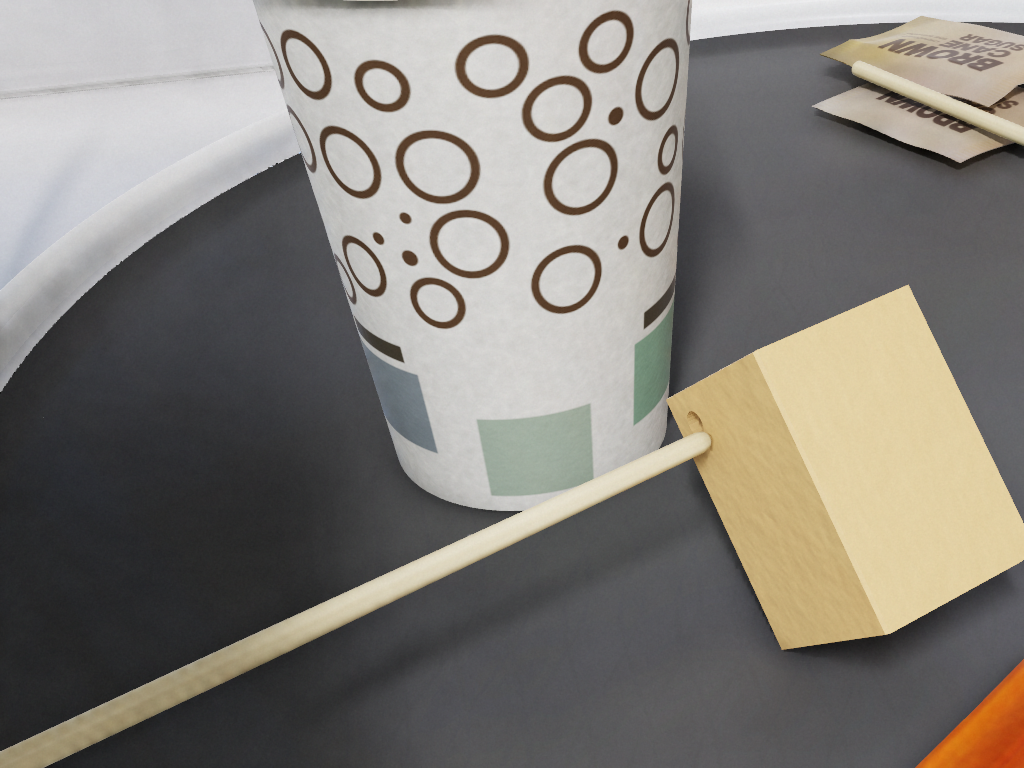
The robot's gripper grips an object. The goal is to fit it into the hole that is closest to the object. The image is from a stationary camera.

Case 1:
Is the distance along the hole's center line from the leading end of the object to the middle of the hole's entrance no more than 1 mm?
Yes
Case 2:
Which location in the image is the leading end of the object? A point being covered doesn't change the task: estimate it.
(708, 438)
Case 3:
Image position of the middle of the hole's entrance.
(695, 423)
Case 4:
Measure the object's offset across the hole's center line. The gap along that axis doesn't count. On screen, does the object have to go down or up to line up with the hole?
Up
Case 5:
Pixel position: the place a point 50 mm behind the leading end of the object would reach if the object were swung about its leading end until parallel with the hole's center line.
(455, 553)
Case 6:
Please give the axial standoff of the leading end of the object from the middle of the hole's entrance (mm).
0.3 mm
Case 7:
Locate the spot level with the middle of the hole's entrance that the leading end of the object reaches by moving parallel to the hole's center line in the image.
(709, 438)
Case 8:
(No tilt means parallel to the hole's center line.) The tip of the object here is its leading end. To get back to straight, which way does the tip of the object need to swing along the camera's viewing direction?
Away from the camera
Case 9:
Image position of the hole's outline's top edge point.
(689, 411)
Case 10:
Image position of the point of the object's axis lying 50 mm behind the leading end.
(453, 557)
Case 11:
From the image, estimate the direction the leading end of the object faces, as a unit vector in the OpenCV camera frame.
[0.86, -0.37, 0.36]
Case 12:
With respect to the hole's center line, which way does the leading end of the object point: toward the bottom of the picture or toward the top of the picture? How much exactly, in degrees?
Up, 1°
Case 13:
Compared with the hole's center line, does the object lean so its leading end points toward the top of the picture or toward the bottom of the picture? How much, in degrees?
Up, 1°
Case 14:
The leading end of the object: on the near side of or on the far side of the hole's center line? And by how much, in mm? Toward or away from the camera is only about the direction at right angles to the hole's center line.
Near side, 2.4 mm
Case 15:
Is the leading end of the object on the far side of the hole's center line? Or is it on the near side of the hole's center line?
Near side
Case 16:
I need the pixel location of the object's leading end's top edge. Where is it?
(703, 429)
